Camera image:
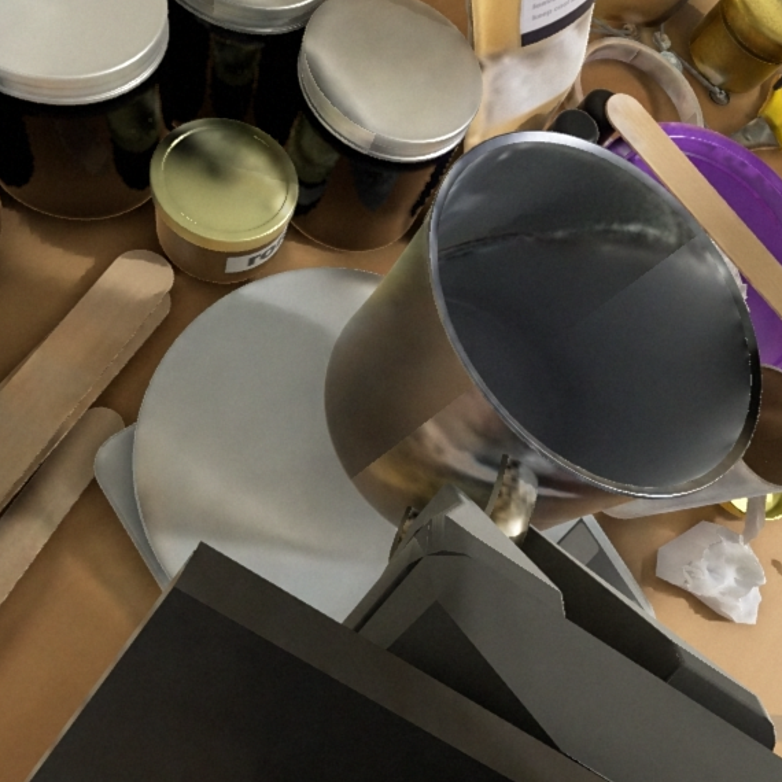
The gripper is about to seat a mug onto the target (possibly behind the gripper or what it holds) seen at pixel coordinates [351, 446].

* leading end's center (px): (451, 414)
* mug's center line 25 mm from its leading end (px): (487, 387)
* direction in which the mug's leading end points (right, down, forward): [-0.47, 0.42, 0.78]
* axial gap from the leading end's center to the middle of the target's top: 54.5 mm
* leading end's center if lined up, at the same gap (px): (387, 413)
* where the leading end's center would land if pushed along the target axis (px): (405, 445)

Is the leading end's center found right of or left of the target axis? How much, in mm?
22.1 mm right

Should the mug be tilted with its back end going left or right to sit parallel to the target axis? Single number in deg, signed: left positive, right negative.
7

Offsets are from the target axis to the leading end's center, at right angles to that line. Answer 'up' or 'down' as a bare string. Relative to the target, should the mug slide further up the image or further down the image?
down

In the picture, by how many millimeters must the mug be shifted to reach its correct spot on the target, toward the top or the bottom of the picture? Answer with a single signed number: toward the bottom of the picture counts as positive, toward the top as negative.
+1.9 mm

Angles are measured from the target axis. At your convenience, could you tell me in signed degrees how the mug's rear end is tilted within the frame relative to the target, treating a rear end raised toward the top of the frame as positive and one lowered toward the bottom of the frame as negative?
+7°

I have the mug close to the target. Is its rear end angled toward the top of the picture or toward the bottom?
Top
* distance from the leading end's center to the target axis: 22.2 mm
